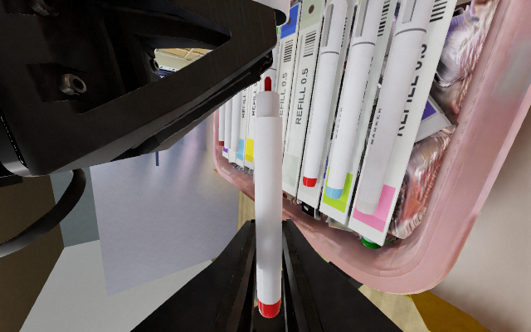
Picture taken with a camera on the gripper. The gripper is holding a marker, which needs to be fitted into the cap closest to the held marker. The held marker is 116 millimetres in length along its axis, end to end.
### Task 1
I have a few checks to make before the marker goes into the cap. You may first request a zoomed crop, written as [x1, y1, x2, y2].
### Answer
[180, 0, 380, 200]
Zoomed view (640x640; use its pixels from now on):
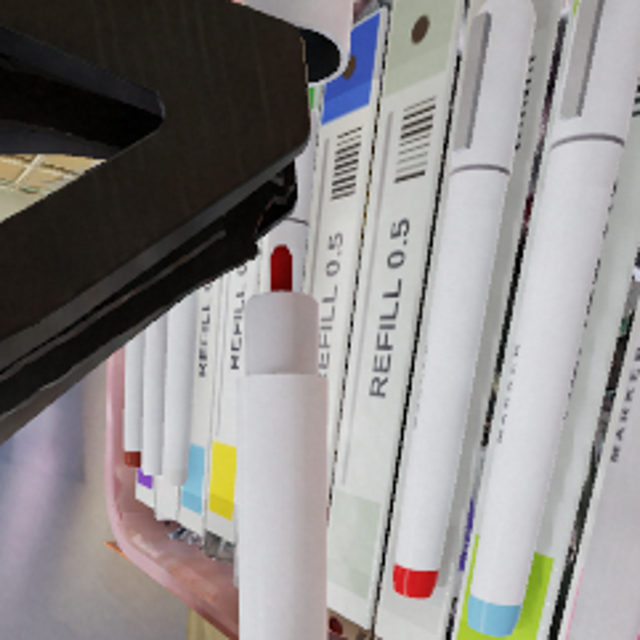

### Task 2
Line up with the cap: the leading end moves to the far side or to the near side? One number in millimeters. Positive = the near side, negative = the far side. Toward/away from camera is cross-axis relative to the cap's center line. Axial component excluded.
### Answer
6.1

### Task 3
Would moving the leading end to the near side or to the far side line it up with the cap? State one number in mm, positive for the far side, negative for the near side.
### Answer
-6.1

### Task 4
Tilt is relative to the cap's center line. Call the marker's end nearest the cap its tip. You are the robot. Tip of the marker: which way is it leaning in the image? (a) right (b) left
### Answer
b

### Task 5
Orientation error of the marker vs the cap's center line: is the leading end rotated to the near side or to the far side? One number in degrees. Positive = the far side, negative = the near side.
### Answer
3
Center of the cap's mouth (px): (293, 57)
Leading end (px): (281, 244)
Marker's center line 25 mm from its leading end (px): (282, 429)
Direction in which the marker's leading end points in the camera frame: [-0.01, -0.99, -0.15]
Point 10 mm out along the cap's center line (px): (286, 148)
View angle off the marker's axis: 72 deg
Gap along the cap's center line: 19.4 mm
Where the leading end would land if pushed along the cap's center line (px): (293, 85)
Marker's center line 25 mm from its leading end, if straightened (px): (267, 429)
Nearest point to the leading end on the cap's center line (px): (280, 230)
